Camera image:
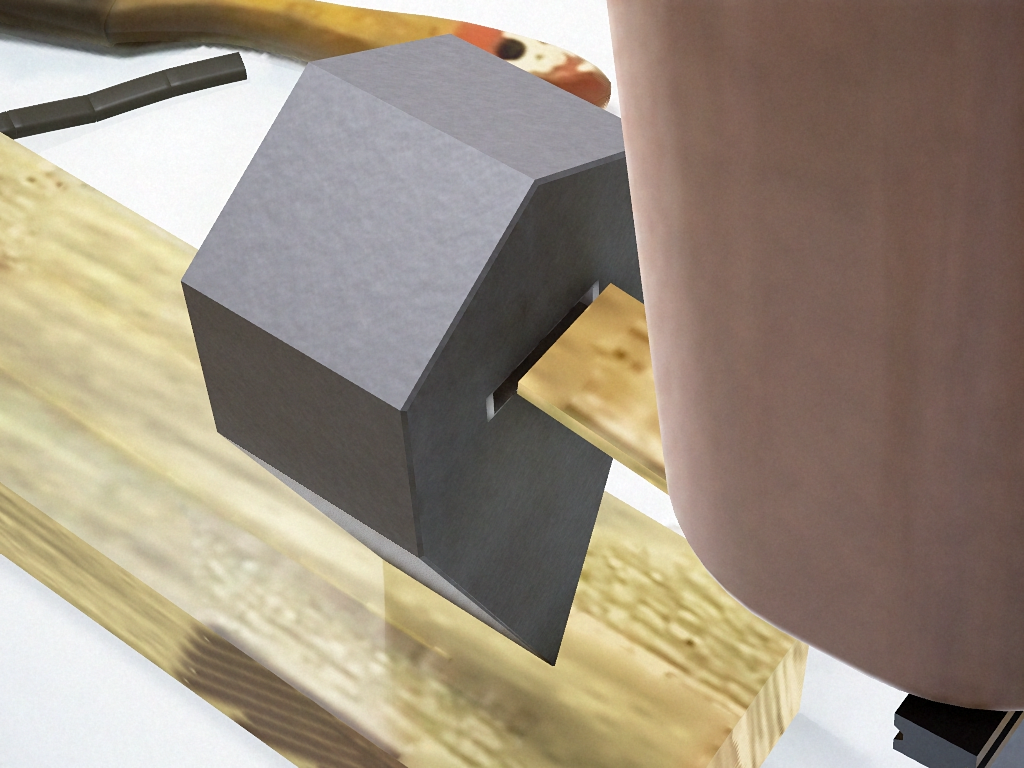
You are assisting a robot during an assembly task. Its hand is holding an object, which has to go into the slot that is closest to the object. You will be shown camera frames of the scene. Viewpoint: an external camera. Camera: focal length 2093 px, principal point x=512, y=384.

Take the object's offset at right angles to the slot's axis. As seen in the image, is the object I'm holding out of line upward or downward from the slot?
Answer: upward

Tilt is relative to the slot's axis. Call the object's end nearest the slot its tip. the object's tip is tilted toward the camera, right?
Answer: yes

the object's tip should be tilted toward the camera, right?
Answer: no

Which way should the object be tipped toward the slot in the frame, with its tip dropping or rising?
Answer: dropping

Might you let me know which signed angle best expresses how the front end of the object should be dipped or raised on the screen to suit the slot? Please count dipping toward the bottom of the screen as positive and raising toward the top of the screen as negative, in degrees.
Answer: +4.2°

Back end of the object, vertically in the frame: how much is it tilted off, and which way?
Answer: 4.2°, down

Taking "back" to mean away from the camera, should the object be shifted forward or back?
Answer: back

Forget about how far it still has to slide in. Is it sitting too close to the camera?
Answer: Yes
